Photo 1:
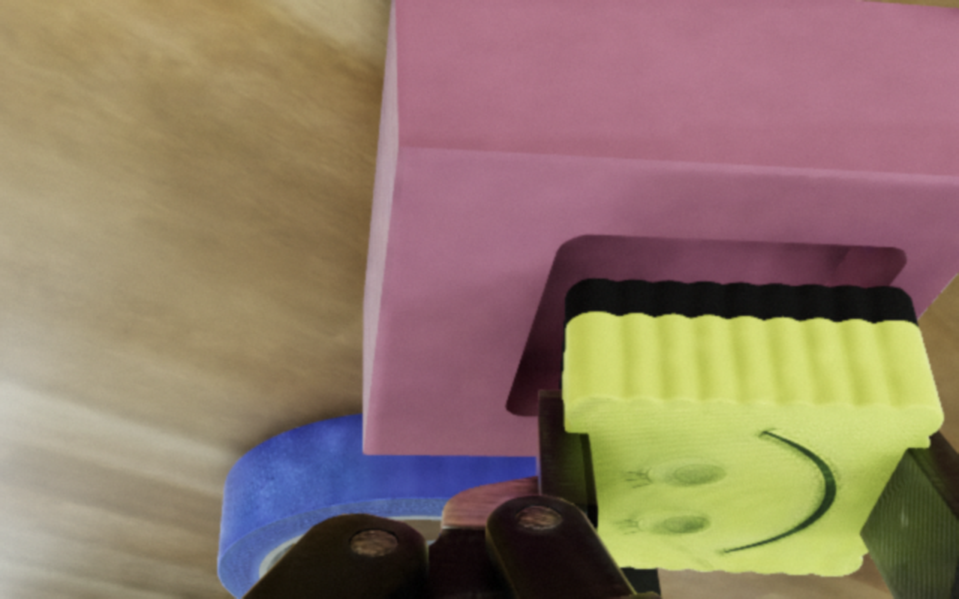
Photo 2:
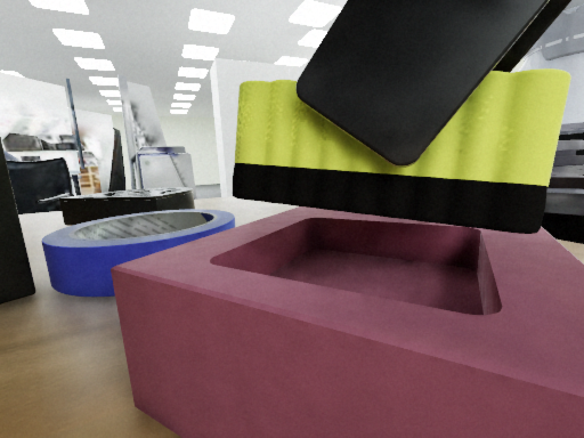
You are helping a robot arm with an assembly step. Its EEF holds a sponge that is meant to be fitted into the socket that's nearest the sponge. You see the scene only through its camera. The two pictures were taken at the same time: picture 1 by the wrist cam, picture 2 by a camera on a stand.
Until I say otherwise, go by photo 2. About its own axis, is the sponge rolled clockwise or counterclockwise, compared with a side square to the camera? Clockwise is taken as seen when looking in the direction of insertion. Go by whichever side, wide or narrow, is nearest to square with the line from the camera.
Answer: Clockwise
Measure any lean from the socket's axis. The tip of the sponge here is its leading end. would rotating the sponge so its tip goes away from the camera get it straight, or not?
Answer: yes
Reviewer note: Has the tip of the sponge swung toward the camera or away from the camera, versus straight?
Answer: The tip has swung 5° toward the camera.
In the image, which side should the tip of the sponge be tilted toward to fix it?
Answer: Right
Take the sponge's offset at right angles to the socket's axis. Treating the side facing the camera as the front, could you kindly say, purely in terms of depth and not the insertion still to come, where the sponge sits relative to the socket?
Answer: In front of it
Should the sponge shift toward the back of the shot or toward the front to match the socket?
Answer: Toward the back
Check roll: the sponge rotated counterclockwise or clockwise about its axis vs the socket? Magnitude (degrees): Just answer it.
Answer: Counterclockwise, 9°
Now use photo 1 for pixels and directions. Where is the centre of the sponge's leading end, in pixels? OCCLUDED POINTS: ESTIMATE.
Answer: [714, 382]
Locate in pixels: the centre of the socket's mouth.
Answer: [688, 340]
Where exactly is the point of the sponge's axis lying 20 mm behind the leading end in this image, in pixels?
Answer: [726, 489]
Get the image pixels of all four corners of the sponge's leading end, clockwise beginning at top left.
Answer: [566, 275], [919, 284], [834, 468], [553, 459]
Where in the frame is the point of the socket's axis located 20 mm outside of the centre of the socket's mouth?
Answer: [710, 446]
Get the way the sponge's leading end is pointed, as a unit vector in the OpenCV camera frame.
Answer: [0.05, -0.76, 0.64]
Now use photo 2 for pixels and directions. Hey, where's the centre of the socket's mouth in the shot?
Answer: [358, 242]
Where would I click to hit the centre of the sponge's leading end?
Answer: [371, 206]
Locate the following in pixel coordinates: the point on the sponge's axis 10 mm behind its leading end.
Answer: [376, 164]
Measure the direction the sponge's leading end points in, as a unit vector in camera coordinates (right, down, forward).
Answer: [-0.09, 0.99, 0.13]
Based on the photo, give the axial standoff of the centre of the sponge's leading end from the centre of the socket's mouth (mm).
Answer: 10 mm
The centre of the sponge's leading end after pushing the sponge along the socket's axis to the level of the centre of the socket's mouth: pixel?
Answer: [370, 245]
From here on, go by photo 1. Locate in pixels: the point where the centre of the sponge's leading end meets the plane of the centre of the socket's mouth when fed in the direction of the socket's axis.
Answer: [703, 330]
